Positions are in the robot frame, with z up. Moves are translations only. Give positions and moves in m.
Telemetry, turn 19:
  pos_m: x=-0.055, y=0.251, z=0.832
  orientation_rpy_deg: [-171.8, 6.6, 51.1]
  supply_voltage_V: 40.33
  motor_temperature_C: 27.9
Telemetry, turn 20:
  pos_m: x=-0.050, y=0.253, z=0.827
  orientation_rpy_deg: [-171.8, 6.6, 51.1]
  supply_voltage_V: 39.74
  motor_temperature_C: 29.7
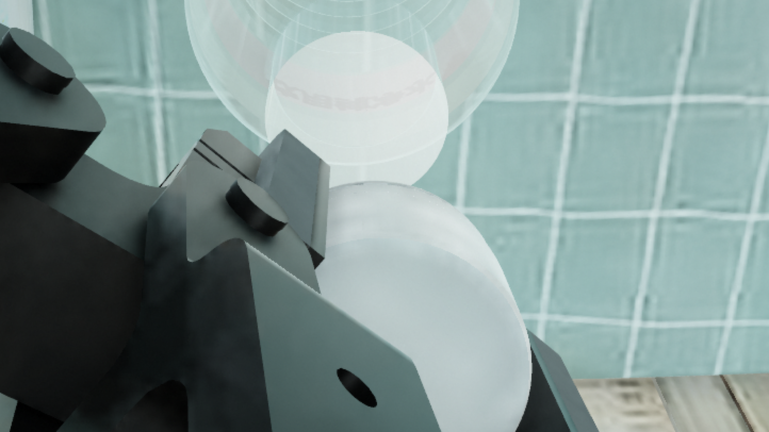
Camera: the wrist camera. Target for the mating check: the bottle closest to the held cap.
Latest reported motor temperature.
29.7 C
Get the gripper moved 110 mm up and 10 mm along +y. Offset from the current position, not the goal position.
x=0.000, y=0.010, z=0.110
